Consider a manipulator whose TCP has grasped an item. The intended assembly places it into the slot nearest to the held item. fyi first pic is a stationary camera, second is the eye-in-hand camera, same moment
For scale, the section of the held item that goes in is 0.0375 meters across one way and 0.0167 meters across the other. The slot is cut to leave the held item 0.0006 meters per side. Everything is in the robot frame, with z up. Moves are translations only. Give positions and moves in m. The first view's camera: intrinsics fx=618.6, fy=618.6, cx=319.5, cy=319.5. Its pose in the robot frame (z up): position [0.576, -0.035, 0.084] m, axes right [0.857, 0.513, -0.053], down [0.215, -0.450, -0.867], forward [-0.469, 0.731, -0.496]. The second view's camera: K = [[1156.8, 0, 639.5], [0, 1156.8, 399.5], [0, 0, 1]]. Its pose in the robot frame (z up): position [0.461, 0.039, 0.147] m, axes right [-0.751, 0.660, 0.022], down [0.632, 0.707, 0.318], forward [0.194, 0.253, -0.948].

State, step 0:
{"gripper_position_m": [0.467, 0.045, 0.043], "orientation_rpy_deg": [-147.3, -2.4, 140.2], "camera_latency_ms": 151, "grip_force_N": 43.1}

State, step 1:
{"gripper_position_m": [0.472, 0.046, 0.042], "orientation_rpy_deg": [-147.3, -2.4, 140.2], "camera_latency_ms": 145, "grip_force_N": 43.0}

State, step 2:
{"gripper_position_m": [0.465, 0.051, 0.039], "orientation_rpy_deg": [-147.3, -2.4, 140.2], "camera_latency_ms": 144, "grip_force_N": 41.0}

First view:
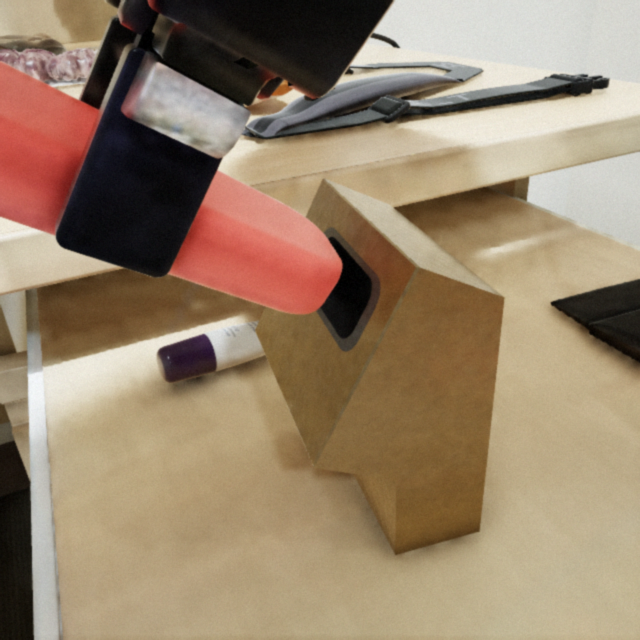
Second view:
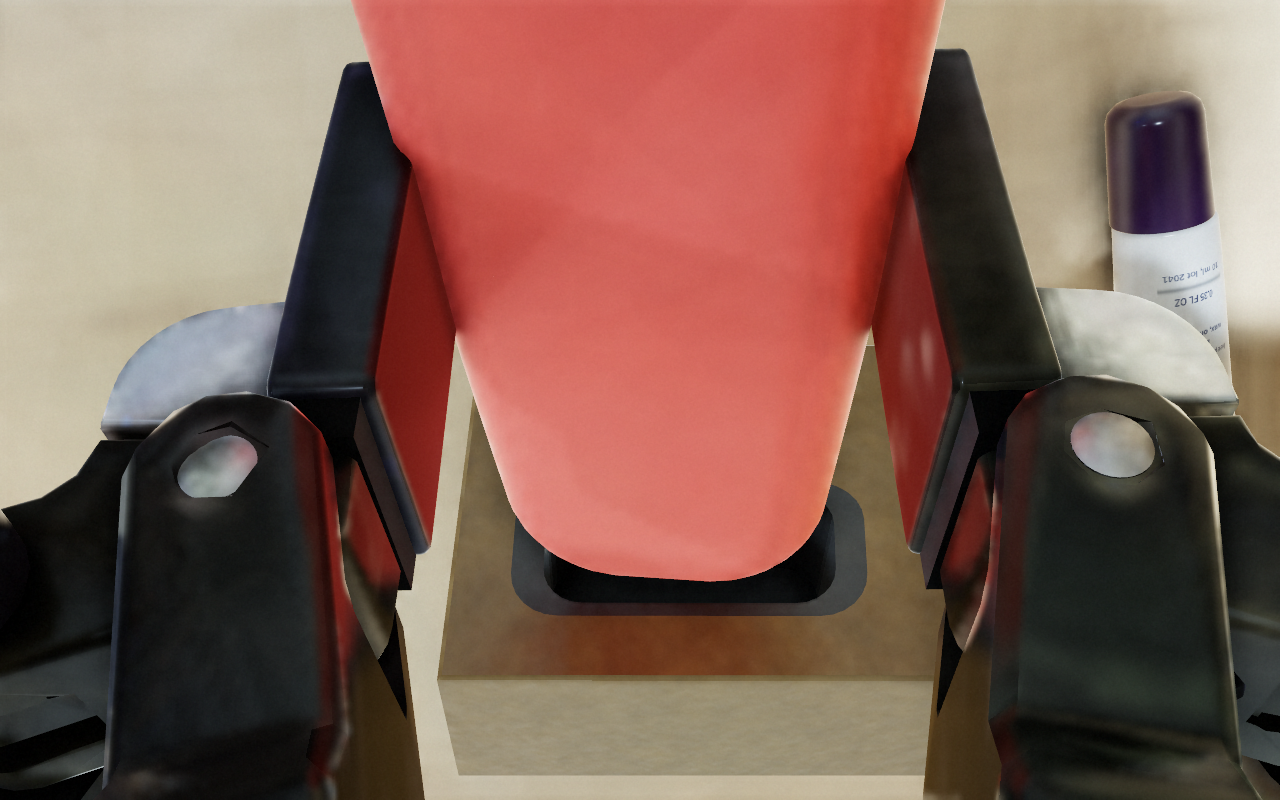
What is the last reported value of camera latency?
144 ms
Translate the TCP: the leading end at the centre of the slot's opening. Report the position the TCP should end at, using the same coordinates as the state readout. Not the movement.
[0.466, 0.056, 0.033]
